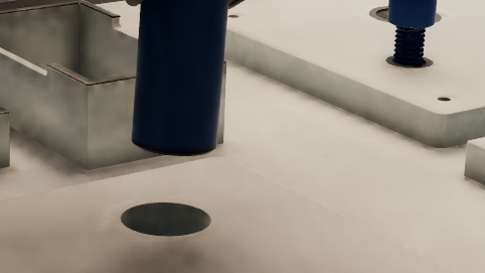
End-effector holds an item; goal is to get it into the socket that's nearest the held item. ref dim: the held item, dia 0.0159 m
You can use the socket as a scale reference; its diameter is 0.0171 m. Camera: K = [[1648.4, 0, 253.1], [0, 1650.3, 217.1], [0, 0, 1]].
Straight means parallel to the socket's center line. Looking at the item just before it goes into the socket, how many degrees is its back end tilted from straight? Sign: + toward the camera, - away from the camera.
-4.7°

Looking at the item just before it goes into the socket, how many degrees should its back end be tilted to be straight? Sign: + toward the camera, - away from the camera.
+4.7°

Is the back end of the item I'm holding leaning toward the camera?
No.

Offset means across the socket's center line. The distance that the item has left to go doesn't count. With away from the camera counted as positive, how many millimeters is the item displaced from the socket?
-5.1 mm

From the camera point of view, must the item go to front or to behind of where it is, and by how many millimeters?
To behind, 5.1 mm

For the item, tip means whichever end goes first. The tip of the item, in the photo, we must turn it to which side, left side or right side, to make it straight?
right

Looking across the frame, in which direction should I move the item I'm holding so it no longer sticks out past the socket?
To the left.
